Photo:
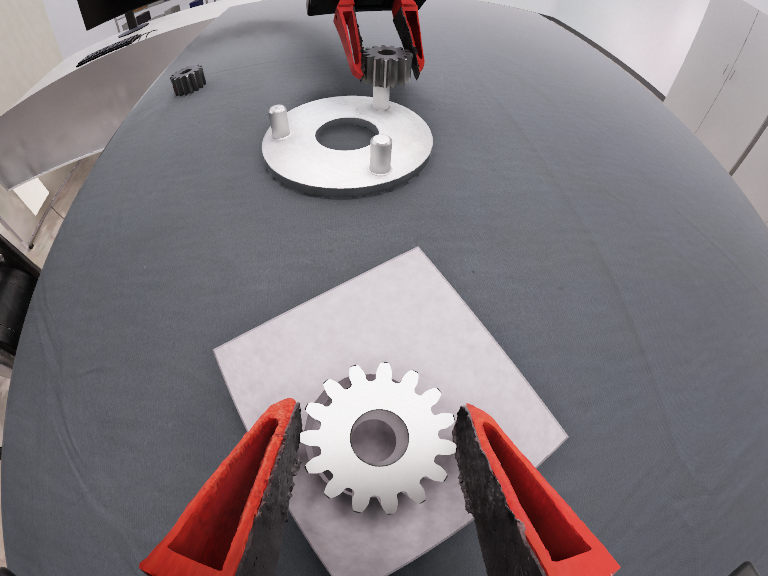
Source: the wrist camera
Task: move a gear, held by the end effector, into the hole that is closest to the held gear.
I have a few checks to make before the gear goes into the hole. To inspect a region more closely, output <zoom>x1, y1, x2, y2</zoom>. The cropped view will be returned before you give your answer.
<zoom>200, 290, 450, 540</zoom>
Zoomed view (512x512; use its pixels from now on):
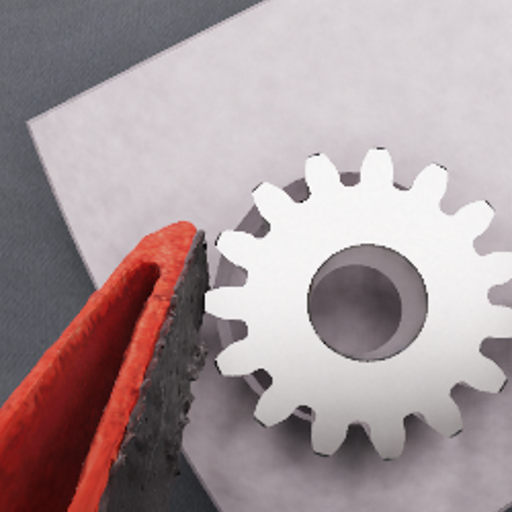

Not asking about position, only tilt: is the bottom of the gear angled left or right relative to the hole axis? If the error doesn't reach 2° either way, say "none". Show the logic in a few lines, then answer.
Bottom at (355, 309)
20 mm back along its center line: (364, 304)
If it were straight, that would be at (358, 295)
The difference has a component of 6.6 px right
At about 7.4 px/mm, that's 6.6 / 7.4 = 0.9 mm
Its top leans asin(0.9 / 20) = 3° that way, so its bottom points left
=> Left

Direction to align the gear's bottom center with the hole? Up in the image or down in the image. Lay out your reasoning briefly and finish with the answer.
Bottom at (355, 309), hole at (343, 295)
Gap along the axis ≈ 5.6 mm
Pushed straight in, it lands at (355, 312)
Its miss has a component of 16.4 px down in the image
Scale that way ≈ 5.64 px/mm
Offset = 16.4 / 5.64 = 2.9 mm
=> Up

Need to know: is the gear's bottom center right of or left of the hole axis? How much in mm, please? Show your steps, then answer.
Bottom at (355, 309), hole at (343, 295)
Gap along the axis ≈ 5.6 mm
Pushed straight in, it lands at (355, 312)
Its miss has a component of 11.5 px right
Scale that way ≈ 5.86 px/mm
Offset = 11.5 / 5.86 = 2.0 mm
=> 2.0 mm right

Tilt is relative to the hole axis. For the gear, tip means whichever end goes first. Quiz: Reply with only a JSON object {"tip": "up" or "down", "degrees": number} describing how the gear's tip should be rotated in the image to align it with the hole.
{"tip": "down", "degrees": 4}
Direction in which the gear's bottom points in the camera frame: [-0.09, 0.46, 0.88]
